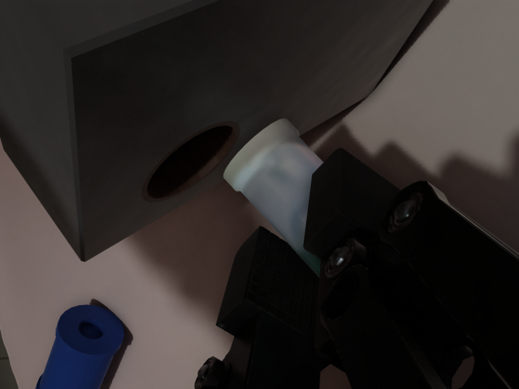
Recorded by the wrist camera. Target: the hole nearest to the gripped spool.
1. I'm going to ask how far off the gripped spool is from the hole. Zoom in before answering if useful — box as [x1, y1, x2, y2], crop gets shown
[80, 20, 360, 300]
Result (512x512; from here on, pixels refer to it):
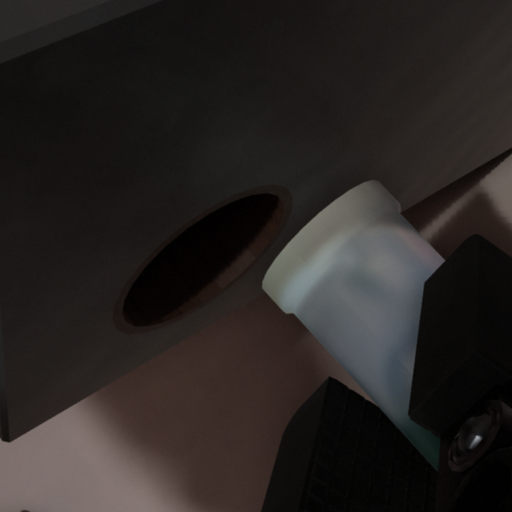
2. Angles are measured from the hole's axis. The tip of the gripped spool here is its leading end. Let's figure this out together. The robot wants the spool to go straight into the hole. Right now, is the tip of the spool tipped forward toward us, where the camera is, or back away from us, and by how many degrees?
Forward toward us, 4 degrees.
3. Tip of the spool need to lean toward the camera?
No
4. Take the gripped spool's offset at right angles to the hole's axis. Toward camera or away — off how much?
6.9 mm away from the camera.
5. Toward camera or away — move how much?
6.9 mm toward the camera.
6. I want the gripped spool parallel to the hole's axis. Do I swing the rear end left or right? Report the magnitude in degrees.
Left, 3 degrees
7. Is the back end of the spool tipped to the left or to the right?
right
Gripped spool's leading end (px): (321, 236)
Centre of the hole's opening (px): (205, 262)
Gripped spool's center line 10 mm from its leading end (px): (392, 313)
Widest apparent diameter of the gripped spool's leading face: 158 px
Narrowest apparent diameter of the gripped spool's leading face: 36 px
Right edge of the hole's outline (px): (282, 199)
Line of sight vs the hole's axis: 70 degrees
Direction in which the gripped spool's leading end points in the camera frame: [-0.67, -0.73, 0.16]
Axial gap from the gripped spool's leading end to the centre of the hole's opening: 2.8 mm
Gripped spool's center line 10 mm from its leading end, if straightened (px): (387, 315)
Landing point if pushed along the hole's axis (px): (303, 215)
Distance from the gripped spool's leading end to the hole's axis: 11.9 mm
